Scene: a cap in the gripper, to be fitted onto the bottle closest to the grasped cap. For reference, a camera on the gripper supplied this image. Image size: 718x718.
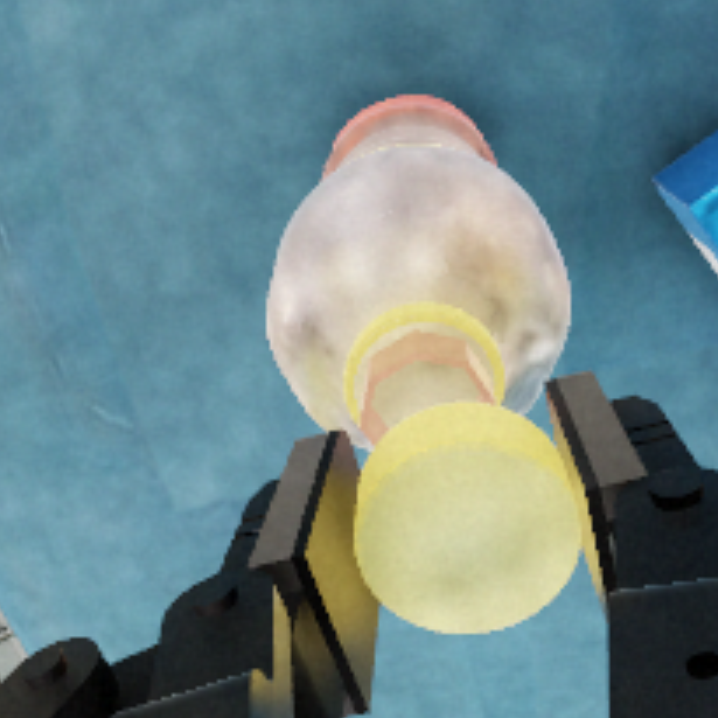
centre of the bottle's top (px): (427, 415)
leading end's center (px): (463, 494)
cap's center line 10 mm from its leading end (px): (467, 532)
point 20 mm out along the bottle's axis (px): (432, 475)
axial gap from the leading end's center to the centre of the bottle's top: 32 mm
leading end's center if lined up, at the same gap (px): (436, 518)
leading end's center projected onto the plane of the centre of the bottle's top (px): (448, 394)
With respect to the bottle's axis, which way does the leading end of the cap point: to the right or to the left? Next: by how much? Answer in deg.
right, 1 degree
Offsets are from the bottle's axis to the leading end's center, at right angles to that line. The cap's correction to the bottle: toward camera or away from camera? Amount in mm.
Away from camera, 3 mm.
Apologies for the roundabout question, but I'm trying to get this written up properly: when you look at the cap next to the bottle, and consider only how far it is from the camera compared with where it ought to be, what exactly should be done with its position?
Move it farther from the camera
